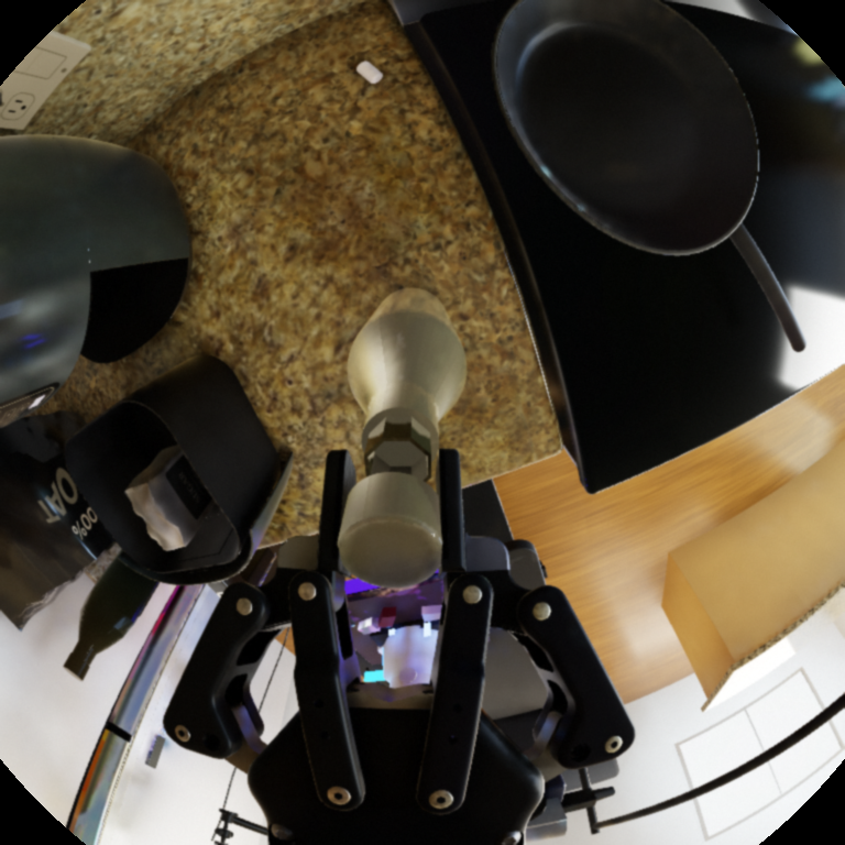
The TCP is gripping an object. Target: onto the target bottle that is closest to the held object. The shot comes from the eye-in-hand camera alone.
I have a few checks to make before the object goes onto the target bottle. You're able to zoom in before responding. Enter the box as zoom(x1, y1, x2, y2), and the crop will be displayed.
zoom(280, 410, 500, 630)
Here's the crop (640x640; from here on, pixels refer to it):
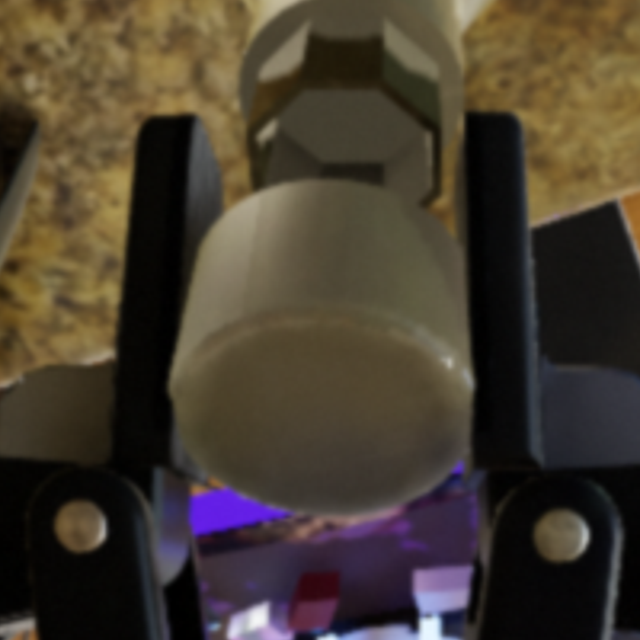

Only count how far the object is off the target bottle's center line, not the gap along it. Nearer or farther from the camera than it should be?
farther

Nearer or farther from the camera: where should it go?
nearer

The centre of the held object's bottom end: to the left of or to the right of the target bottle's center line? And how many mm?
Left, 0.1 mm
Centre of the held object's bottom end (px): (332, 296)
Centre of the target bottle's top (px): (344, 164)
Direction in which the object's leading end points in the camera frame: [-0.01, -0.43, 0.90]
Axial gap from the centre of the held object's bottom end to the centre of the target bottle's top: 19.0 mm
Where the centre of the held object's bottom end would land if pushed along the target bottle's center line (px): (340, 198)
